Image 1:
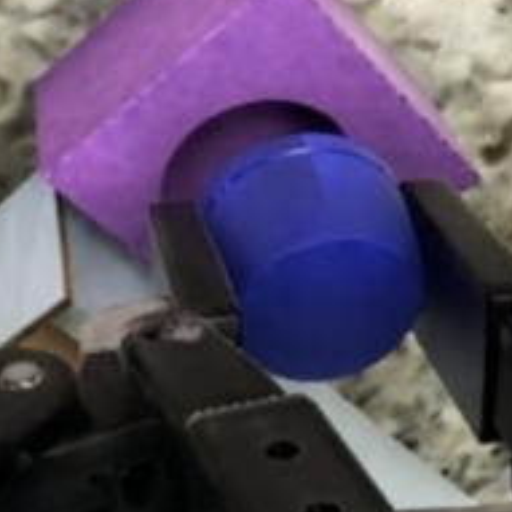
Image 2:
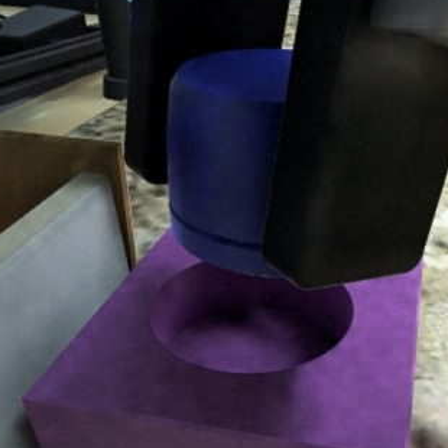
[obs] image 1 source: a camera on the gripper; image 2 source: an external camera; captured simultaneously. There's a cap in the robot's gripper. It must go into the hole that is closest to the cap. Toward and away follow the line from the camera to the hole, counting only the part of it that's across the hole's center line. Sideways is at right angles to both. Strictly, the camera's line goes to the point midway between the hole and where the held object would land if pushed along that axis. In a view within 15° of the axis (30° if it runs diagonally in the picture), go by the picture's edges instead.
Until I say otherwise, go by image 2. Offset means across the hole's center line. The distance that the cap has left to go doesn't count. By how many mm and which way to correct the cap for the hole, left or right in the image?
4.5 mm left

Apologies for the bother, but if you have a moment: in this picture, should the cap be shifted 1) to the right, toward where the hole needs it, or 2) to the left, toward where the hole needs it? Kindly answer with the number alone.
2

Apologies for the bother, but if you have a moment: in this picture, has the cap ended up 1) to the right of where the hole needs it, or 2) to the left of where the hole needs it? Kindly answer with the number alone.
1
